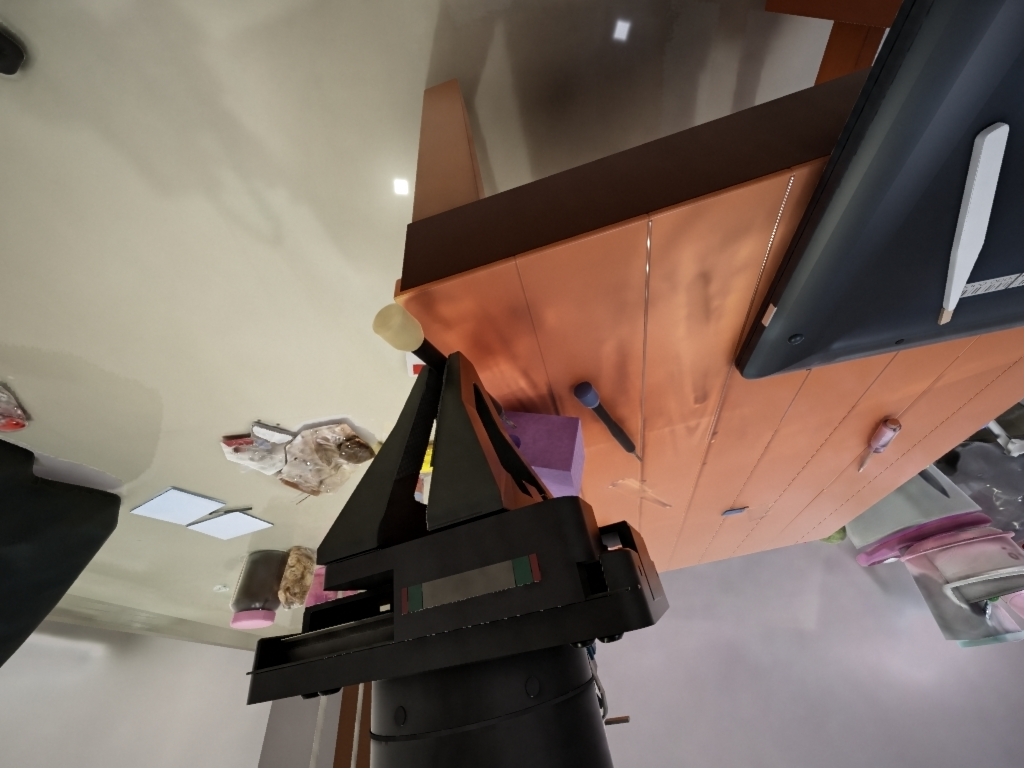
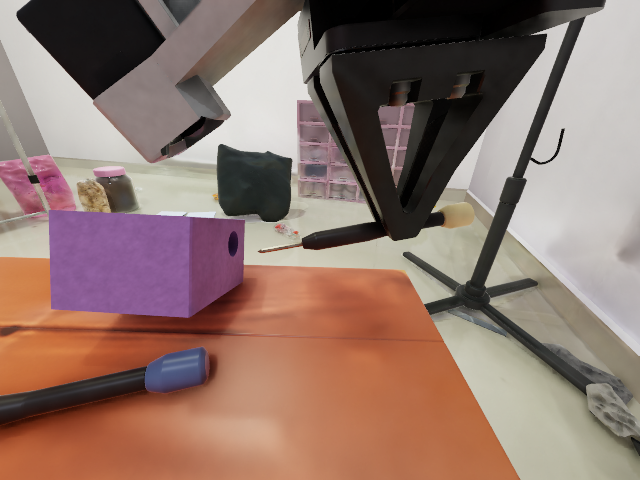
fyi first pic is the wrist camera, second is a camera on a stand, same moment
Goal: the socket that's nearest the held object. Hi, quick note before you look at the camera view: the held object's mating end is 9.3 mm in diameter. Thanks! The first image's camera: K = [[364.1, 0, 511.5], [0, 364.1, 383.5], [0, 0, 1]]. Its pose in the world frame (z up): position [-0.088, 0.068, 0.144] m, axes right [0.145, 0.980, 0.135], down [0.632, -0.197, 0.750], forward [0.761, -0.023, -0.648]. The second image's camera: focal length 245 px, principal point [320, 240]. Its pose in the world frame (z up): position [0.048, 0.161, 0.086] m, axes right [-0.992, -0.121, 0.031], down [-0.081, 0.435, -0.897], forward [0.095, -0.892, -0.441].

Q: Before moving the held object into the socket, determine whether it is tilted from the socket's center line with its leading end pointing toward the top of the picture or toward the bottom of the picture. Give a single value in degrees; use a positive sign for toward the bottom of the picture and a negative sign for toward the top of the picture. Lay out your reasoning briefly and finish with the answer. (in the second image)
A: Leading end at [256, 251]
50 mm back along its center line: [356, 233]
If it were straight, that would be at [360, 257]
The difference has a component of 23.6 px toward the top of the picture
At about 2.03 px/mm, that's 23.6 / 2.03 = 11.6 mm
Its back end leans asin(11.6 / 50) = 13° that way, so its leading end points toward the bottom of the picture
Answer: 13
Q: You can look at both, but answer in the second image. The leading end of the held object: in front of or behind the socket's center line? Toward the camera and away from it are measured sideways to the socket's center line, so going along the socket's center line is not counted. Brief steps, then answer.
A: The second image: leading end at [256, 251], socket at [233, 243]
The first image: leading end at [516, 428], socket at [510, 443]
Let g be the gap along the axis, d the offset away from the second image's camera, and s the offset downward in the second image
s ≈ 3.4 mm
In the second image it looks 11.0 mm out along the axis: 0.93 g + 0.36 d = 11.0
In the first image it looks 6.8 mm across the axis (right is positive): -0.74 d + 0.67 s = 6.8
Solving: g = 14.2 mm, d = -6.1 mm
Answer: In front
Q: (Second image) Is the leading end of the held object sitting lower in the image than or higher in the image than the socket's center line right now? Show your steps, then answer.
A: Leading end at [256, 251], socket at [233, 243]
Gap along the axis ≈ 14.1 mm
Pushed straight in, it lands at [228, 250]
Its miss has a component of 6.9 px toward the bottom of the picture
Scale that way ≈ 2.0 px/mm
Offset = 6.9 / 2.0 = 3.4 mm
Answer: Lower
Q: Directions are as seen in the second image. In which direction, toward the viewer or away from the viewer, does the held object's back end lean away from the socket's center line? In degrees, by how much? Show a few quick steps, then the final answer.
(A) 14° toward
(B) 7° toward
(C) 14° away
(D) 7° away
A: If it were straight, the held object would be seen about 74° from end-on
It's seen about 81° from end-on
Its back end leans 81 - 74 = 7° away from the viewer, so its leading end points toward the viewer
Answer: D
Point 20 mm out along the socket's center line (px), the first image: [502, 426]
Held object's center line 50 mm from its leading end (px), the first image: [474, 393]
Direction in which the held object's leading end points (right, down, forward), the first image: [0.40, 0.43, 0.81]
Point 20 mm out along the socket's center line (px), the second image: [272, 245]
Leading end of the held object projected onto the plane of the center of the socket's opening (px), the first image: [521, 441]
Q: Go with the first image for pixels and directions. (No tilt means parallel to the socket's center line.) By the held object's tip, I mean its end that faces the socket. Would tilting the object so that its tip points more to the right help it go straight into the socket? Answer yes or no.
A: no
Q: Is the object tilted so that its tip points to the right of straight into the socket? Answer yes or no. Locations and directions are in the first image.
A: yes
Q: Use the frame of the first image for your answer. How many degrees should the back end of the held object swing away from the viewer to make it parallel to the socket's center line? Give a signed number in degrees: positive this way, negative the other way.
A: 6
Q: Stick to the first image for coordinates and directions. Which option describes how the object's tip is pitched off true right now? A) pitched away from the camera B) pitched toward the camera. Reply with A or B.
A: A
